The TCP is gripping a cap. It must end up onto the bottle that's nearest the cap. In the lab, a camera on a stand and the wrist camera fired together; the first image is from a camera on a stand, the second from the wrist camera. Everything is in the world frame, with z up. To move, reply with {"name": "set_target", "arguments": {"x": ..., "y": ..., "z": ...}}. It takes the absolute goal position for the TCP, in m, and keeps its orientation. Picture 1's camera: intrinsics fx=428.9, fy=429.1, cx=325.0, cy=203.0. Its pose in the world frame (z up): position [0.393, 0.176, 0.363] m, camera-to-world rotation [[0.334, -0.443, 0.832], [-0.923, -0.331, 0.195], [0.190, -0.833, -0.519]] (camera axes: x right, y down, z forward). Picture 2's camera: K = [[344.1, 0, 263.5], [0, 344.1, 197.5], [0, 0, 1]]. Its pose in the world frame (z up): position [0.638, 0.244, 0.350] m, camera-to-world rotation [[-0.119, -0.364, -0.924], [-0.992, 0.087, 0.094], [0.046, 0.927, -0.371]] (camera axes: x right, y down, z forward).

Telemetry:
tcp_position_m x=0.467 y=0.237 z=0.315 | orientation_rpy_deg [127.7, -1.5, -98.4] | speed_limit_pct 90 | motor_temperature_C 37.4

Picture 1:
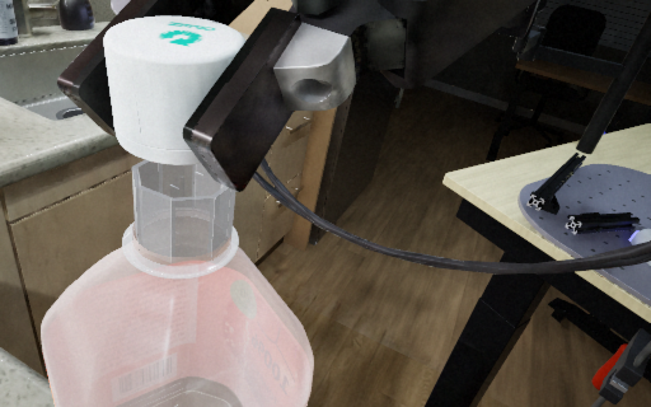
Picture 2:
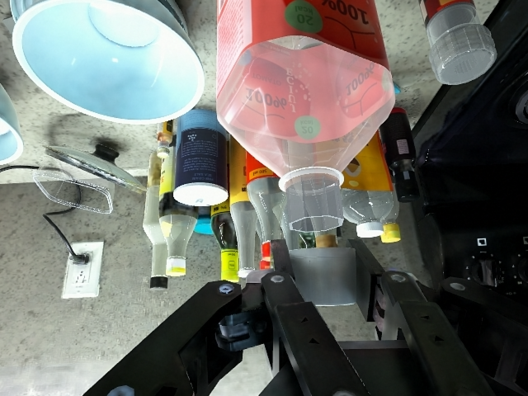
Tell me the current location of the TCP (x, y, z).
x=0.467 y=0.237 z=0.315
